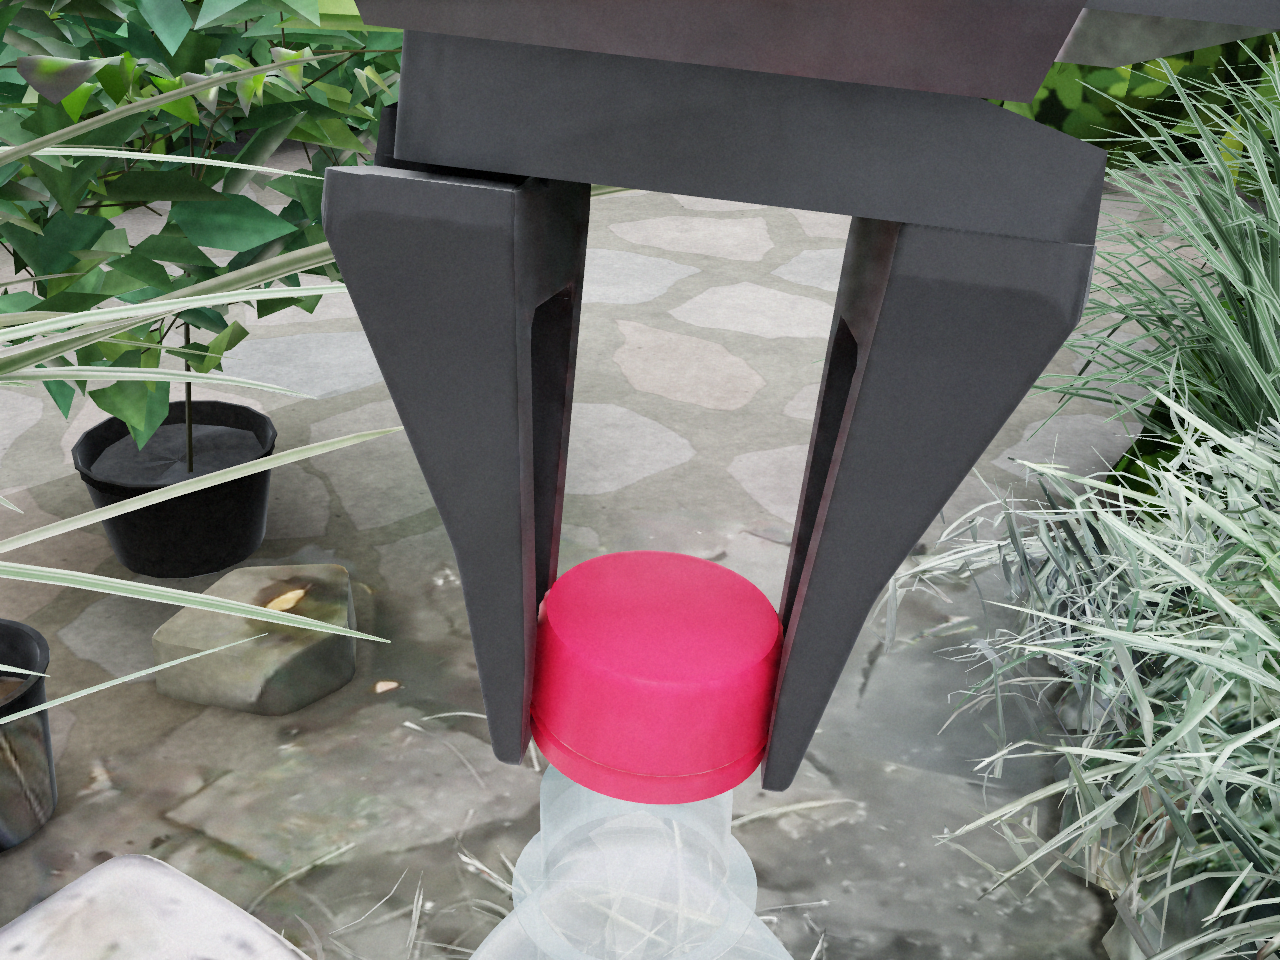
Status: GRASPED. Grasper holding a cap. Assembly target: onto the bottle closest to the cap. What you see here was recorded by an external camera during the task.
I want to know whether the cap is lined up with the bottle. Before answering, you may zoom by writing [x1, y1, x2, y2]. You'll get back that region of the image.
[390, 480, 840, 930]
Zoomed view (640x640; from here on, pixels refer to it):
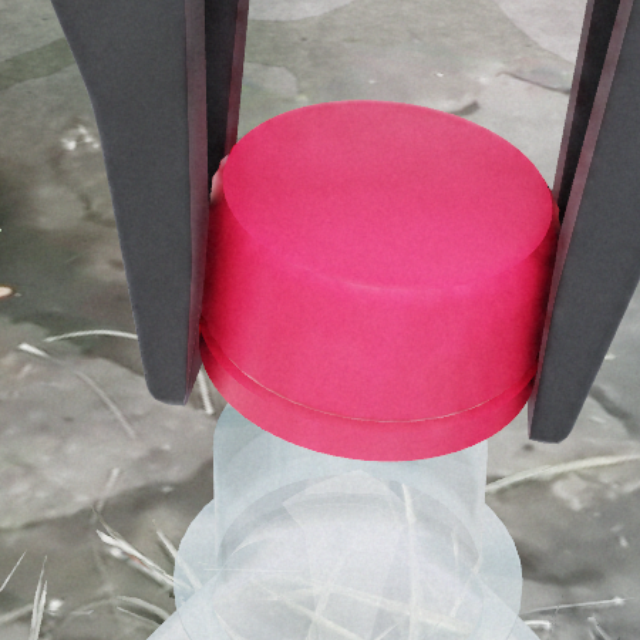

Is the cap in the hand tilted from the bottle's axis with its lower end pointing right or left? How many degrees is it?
left, 5°

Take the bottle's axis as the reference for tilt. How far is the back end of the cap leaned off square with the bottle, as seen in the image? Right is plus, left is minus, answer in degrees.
5°

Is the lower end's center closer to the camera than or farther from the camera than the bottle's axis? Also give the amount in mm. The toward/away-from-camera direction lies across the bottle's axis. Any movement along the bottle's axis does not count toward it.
farther, 7.4 mm

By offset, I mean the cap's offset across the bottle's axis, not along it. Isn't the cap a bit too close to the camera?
No

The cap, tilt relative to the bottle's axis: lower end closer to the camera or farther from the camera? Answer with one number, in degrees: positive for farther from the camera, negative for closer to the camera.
1

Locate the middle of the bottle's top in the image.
(350, 439)

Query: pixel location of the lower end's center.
(368, 345)

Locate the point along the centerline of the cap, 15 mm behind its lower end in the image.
(384, 213)

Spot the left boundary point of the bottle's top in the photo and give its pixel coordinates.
(212, 436)

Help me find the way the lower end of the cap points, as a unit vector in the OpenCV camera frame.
[-0.09, 0.87, 0.48]

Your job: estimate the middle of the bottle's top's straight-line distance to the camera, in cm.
18.9 cm

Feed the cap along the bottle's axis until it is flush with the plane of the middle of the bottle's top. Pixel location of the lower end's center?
(367, 388)
